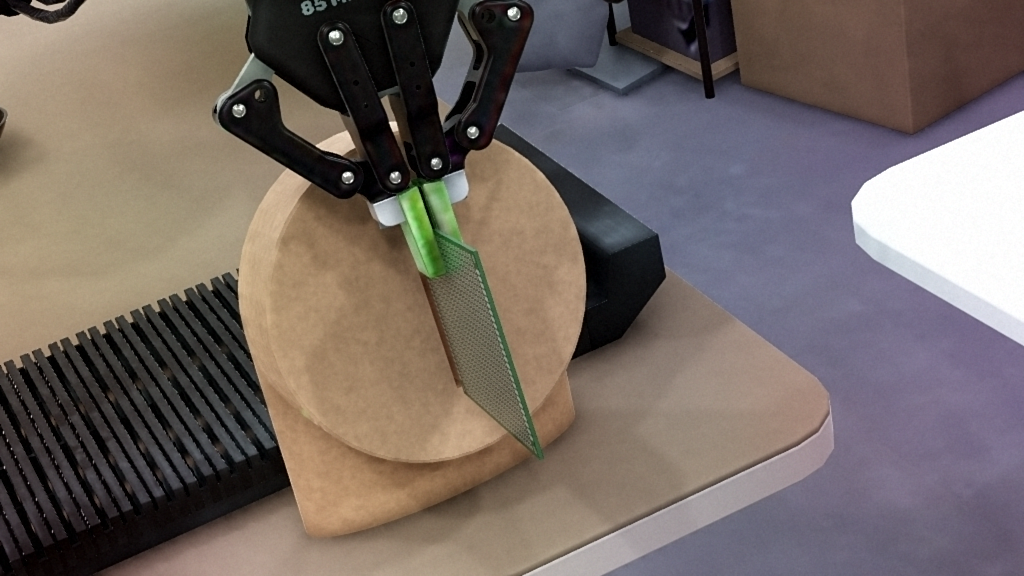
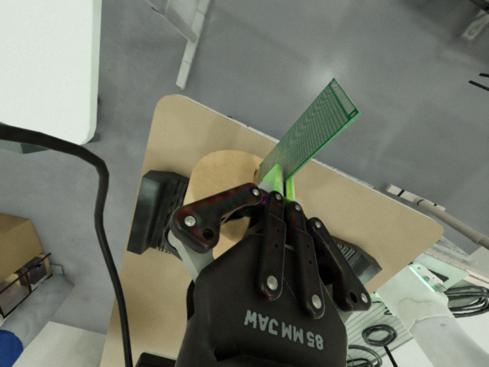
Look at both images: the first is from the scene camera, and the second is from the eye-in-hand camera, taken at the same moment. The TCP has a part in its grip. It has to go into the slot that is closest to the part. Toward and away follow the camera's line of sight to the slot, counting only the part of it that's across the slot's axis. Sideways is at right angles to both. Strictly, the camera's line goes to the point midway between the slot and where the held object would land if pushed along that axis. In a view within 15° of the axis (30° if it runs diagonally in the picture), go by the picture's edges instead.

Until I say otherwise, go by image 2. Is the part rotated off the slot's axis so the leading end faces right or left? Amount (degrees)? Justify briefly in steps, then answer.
Leading end at (255, 185)
50 mm back along its center line: (283, 156)
If it were straight, that would be at (277, 152)
The difference has a component of 6.8 px right
At about 1.03 px/mm, that's 6.8 / 1.03 = 6.6 mm
Its rear end leans asin(6.6 / 50) = 8° that way, so its leading end points left
=> Left, 8°
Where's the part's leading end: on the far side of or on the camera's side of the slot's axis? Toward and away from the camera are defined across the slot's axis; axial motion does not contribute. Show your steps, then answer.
Image 2: leading end at (255, 185), slot at (253, 190)
Image 1: leading end at (437, 304), slot at (432, 296)
Let g be the gap along the axis, d the offset away from image 2's camera, and s the offset to the right in image 2
s ≈ -0.2 mm
In image 2 it looks 5.8 mm out along the axis: 0.75 g + 0.66 d = 5.8
In image 1 it looks 2.5 mm across the axis (down is positive): 0.9 d + 0.43 s = 2.5
Solving: g = 5.2 mm, d = 2.9 mm
=> Far side
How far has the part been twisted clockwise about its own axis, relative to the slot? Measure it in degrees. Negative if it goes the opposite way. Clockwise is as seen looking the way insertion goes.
1
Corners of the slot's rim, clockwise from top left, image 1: (396, 206), (406, 202), (467, 384), (457, 388)
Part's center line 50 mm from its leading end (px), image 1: (464, 324)
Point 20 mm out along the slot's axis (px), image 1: (448, 302)
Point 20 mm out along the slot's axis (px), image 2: (260, 178)
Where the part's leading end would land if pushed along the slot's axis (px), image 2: (253, 188)
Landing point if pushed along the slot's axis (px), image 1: (432, 303)
